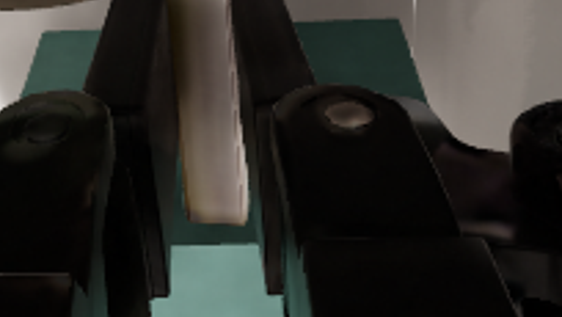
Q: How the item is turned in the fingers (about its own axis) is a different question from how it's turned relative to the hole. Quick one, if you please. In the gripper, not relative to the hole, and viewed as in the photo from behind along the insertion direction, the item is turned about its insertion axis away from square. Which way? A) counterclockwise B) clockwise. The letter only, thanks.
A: B

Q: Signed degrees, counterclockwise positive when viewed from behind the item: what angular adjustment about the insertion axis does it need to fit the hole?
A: +7

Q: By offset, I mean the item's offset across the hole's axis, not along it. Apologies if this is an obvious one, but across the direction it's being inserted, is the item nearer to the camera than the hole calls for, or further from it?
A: nearer

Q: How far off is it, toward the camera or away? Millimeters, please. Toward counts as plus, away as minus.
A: +6 mm
